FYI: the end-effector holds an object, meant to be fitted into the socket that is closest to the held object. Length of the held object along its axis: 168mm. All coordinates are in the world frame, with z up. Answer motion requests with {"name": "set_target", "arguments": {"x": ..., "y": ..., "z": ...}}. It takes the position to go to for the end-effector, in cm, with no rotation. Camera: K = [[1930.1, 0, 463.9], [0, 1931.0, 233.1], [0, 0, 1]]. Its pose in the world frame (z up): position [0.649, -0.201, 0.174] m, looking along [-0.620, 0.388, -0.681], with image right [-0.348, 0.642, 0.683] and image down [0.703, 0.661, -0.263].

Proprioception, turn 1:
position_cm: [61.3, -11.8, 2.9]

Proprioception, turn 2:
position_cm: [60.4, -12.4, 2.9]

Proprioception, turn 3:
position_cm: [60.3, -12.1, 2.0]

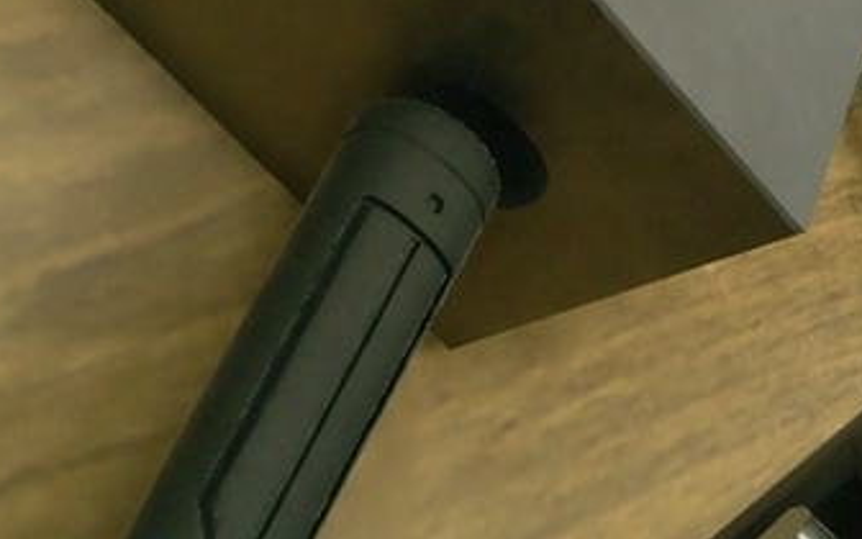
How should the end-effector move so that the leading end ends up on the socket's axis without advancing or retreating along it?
{"name": "set_target", "arguments": {"x": 60.3, "y": -11.7, "z": 2.2}}
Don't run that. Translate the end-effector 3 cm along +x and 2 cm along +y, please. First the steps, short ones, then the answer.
Now at [60.3, -12.1, 2.0]
Move by [3.0, 2.0, 0.0]
x: 60.3 + 3.0 = 63.3
y: -12.1 + 2.0 = -10.1
z: 2.0 + 0.0 = 2.0
So: {"name": "set_target", "arguments": {"x": 63.3, "y": -10.1, "z": 2.0}}
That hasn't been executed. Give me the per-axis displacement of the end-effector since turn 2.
[-0.1, 0.3, -0.9]
